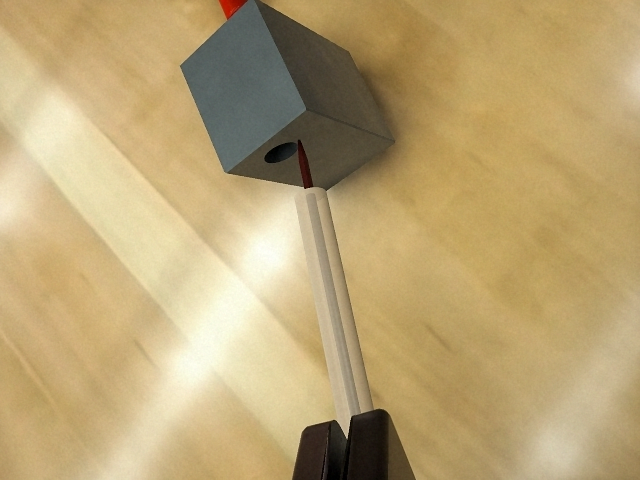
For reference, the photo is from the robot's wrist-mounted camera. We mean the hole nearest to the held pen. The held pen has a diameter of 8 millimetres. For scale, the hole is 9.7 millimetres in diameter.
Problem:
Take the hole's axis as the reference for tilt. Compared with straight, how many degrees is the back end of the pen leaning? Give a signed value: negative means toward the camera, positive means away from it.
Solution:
-7.3°
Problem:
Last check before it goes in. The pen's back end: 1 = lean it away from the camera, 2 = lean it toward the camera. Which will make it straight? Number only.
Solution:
1
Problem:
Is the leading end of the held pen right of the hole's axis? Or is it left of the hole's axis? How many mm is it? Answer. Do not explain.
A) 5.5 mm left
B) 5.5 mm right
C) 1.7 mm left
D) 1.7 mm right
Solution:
B
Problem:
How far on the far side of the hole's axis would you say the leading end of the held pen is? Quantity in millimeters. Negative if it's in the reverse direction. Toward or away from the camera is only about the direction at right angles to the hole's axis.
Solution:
-5.1
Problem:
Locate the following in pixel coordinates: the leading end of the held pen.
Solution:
[299, 140]
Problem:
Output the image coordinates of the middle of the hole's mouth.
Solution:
[281, 152]
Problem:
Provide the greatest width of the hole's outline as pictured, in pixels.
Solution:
37 px
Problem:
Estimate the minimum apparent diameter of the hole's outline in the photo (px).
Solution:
16 px
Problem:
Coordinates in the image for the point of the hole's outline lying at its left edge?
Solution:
[264, 160]
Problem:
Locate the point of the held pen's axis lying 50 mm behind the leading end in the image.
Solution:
[337, 328]
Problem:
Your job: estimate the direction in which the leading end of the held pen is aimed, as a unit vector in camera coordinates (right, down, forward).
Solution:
[-0.19, -0.90, 0.39]
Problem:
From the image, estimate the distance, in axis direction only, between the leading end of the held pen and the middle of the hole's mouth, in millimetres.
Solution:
1.3 mm
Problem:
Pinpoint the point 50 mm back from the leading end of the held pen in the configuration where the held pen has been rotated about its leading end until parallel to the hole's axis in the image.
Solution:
[382, 319]
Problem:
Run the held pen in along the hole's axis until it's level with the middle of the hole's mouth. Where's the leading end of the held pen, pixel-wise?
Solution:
[297, 136]
